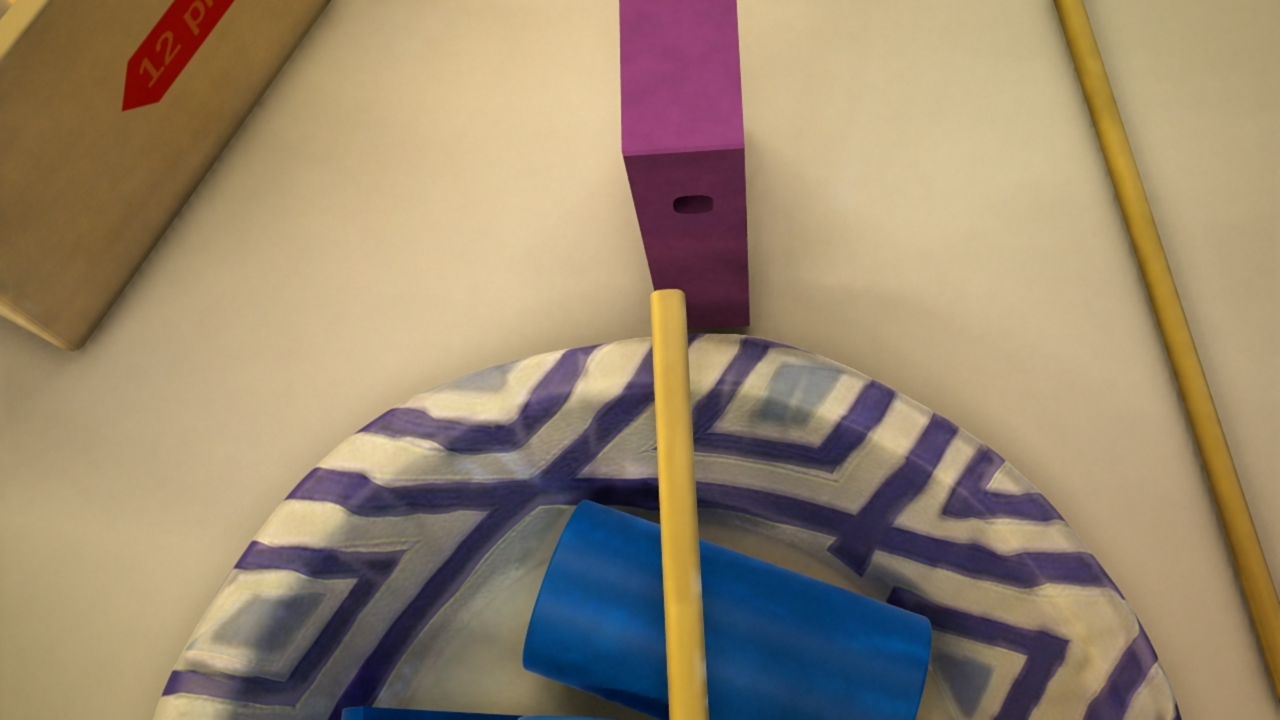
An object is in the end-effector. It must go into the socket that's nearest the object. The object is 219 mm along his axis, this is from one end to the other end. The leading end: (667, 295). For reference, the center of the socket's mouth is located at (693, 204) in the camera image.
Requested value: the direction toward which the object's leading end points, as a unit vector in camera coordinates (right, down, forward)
[-0.04, -0.94, 0.33]

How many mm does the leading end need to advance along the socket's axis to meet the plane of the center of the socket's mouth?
15.5 mm

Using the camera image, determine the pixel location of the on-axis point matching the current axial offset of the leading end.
(697, 300)

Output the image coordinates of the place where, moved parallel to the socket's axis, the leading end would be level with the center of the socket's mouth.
(664, 198)

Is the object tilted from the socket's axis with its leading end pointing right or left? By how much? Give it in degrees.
left, 1°

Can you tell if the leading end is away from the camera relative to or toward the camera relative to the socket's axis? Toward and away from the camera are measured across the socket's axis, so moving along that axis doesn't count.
toward

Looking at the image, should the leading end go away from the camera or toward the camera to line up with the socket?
away

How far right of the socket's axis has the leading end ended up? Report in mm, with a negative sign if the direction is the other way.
-4.3

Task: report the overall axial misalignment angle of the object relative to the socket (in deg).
1°
